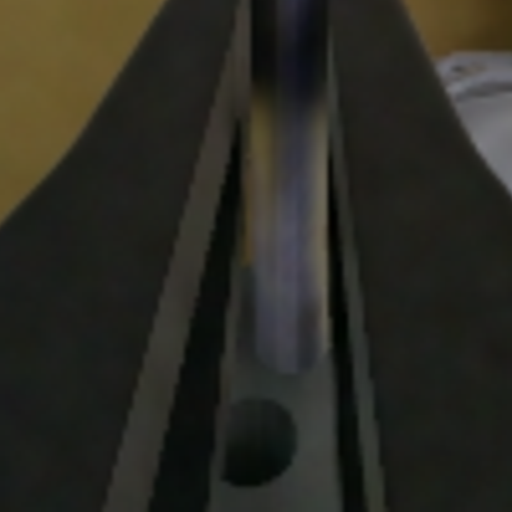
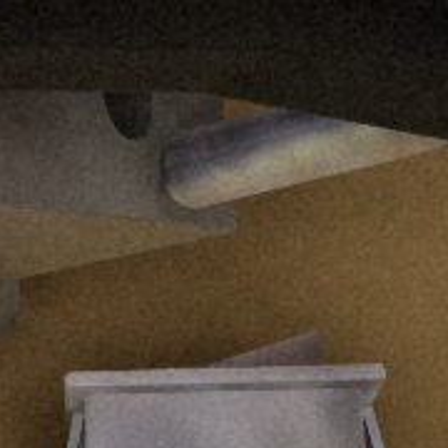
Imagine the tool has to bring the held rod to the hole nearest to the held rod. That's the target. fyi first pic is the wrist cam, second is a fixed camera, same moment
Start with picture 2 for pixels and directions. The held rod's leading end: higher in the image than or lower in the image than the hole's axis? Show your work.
Leading end at (177, 172), hole at (127, 95)
Gap along the axis ≈ 0.4 mm
Pushed straight in, it lands at (174, 173)
Its miss has a component of 87.9 px down in the image
Scale that way ≈ 11.02 px/mm
Offset = 87.9 / 11.02 = 8.0 mm
Final answer: lower
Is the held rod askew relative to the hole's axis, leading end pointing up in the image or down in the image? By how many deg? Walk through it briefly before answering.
Leading end at (177, 172)
10 mm back along its center line: (275, 147)
If it were straight, that would be at (274, 148)
The difference has a component of 0.8 px up in the image
At about 11.31 px/mm, that's 0.8 / 11.31 = 0.1 mm
Its tail end leans asin(0.1 / 10) = 1° that way, so its leading end points down in the image
Final answer: down, 1°
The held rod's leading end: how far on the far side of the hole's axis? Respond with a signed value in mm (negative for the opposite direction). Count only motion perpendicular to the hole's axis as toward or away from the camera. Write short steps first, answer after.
Picture 2: leading end at (177, 172), hole at (127, 95)
Picture 1: leading end at (292, 346), hole at (251, 440)
Let g be the gap along the axis, d the offset away from picture 2's camera, and s the offset downward in picture 2
s ≈ 8.0 mm
In picture 2 it looks 2.7 mm out along the axis: 0.86 g + 0.51 d - 0.02 s = 2.7
In picture 1 it looks 3.8 mm across the axis (right is positive): -0.56 d + 0.83 s = 3.8
Solving: g = 0.3 mm, d = 5.1 mm
Final answer: 5.1
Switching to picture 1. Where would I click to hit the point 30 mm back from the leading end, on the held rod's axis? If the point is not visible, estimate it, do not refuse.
(291, 93)
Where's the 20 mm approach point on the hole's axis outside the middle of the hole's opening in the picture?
(252, 271)
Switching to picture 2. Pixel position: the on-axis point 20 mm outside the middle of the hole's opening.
(332, 35)
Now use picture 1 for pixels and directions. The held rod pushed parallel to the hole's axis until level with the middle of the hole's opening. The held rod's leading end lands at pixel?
(292, 350)
